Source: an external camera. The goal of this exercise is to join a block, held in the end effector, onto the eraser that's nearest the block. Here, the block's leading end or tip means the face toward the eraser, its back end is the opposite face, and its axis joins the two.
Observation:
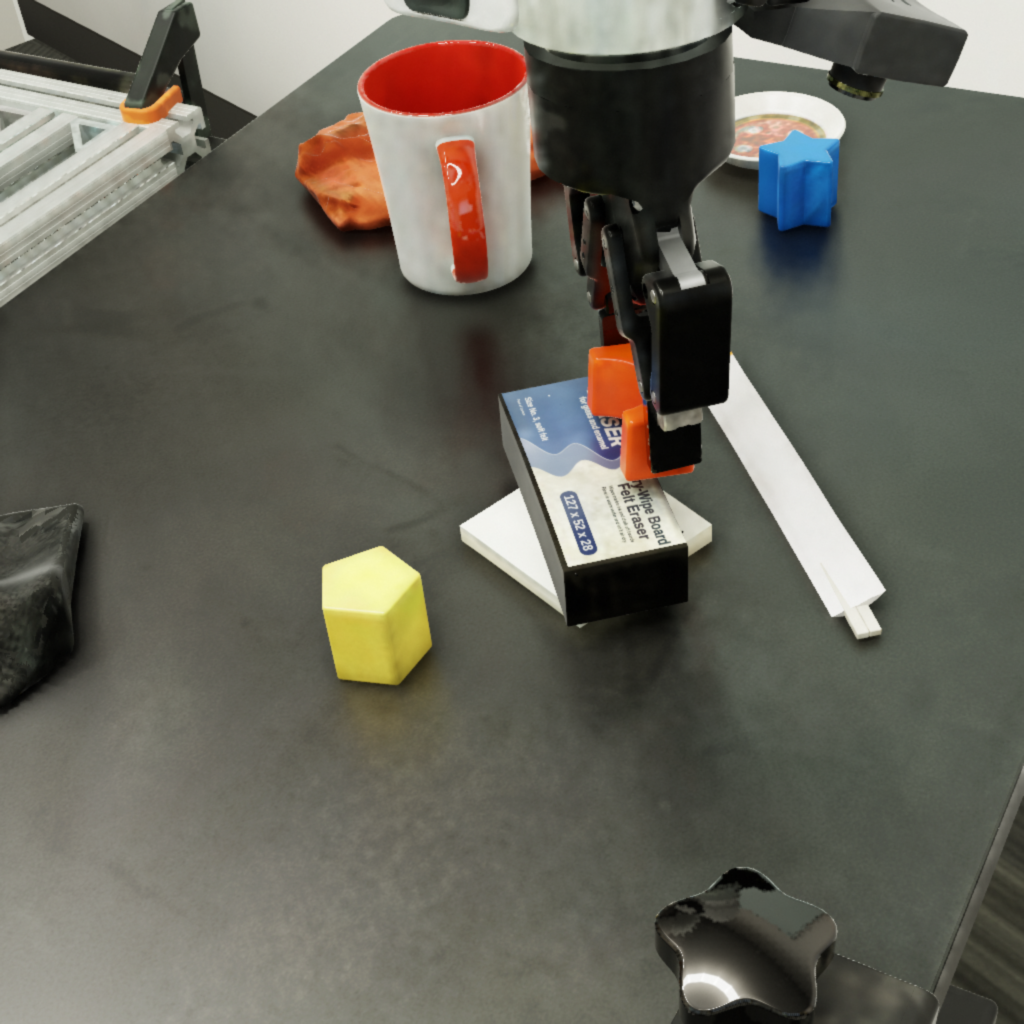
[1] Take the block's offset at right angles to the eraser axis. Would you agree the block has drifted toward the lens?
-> No
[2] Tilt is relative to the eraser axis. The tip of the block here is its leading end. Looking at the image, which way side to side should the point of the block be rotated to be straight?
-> Right
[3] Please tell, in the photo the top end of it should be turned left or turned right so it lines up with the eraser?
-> left
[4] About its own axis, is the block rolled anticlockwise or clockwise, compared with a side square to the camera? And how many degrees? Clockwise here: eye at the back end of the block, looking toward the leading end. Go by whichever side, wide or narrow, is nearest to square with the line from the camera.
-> 19° anticlockwise
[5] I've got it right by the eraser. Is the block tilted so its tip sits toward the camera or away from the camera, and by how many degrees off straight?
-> Tip toward the camera, 3°
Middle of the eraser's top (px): [588, 465]
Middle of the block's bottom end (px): [638, 438]
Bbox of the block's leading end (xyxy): [586, 396, 694, 483]
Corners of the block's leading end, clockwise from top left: [586, 405], [650, 396], [694, 473], [626, 483]
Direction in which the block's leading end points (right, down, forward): [0.00, 0.80, 0.59]
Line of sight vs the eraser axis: 52°
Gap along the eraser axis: 5 mm
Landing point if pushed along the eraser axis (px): [639, 448]
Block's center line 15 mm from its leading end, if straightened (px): [637, 409]
